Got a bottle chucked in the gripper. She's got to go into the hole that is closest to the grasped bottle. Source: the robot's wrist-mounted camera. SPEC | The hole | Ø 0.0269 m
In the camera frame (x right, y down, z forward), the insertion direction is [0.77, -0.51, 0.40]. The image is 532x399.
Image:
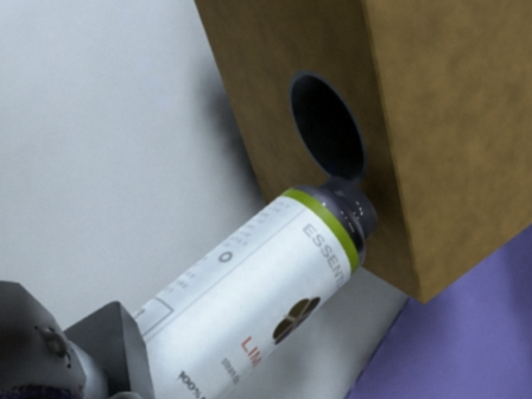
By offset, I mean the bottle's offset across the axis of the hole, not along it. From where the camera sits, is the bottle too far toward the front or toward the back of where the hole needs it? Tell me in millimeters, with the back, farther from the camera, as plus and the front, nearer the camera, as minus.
-4.5 mm
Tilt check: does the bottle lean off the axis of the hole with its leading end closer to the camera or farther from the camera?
farther
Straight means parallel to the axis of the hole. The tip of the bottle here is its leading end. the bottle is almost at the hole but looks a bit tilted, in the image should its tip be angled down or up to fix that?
its tip should be angled down.
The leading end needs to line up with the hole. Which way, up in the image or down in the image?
up
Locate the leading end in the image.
[351, 205]
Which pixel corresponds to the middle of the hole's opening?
[326, 130]
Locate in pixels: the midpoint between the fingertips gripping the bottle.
[122, 393]
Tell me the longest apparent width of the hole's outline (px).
117
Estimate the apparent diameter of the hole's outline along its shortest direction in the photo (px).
54
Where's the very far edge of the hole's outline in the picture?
[306, 145]
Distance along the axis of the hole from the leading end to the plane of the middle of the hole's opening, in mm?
6.0 mm
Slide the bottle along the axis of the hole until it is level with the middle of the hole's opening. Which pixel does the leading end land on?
[371, 192]
